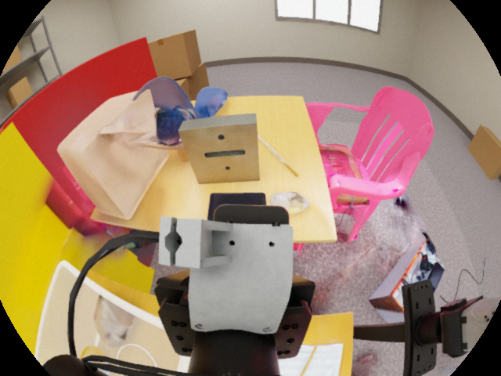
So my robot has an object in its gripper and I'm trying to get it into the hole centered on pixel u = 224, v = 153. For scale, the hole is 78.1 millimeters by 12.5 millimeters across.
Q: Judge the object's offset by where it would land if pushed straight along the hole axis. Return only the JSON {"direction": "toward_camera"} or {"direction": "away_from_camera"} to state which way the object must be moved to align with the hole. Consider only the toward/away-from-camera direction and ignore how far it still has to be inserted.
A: {"direction": "away_from_camera"}

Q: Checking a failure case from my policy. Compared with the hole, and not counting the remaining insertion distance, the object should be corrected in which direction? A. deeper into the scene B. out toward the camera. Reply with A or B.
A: A

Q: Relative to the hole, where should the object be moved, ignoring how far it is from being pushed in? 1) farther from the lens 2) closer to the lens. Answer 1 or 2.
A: 1

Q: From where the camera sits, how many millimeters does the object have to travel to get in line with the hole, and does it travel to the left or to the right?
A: 26 mm, to the left

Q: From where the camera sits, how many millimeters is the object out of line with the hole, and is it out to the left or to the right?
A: 26 mm, to the right

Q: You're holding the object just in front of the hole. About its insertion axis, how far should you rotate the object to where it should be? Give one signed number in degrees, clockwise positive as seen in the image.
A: -5°

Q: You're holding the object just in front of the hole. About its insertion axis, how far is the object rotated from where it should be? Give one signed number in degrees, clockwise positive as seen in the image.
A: +5°

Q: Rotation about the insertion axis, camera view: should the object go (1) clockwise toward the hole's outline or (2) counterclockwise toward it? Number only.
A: 2
